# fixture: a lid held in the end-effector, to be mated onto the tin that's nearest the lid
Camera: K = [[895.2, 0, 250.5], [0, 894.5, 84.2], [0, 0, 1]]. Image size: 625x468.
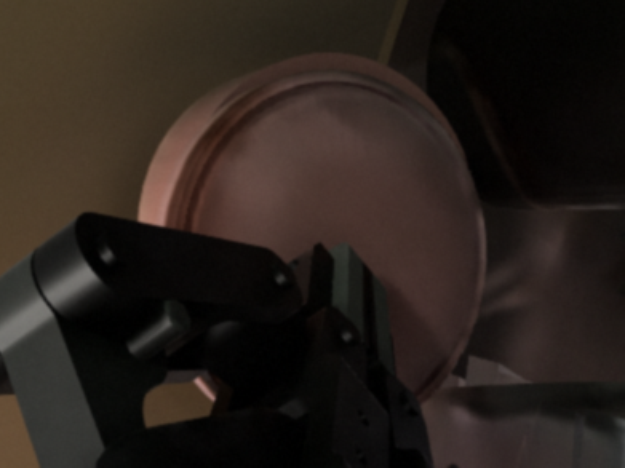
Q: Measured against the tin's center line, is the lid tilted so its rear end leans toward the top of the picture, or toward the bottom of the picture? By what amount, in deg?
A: up, 1 degree
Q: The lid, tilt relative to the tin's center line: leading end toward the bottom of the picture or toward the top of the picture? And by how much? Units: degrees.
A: down, 1 degree
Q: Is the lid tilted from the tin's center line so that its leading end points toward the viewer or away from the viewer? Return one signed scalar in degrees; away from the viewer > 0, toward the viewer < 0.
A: -2
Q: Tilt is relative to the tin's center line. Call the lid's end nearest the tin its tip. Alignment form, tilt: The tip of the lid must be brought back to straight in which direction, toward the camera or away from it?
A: The tip must be brought back 2° away from the camera.
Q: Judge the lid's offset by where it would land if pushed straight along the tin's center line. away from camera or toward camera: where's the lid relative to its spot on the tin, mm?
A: toward camera, 6.8 mm
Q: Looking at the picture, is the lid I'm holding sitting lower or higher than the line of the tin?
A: lower
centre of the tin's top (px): (337, 221)
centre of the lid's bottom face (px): (319, 249)
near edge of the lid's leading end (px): (149, 243)
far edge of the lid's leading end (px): (465, 254)
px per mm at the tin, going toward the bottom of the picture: 3.9
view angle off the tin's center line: 28 degrees
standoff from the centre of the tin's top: 3.7 mm
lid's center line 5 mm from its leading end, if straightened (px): (329, 249)
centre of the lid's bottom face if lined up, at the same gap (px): (344, 221)
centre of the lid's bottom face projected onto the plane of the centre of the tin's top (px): (313, 248)
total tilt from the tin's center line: 2 degrees
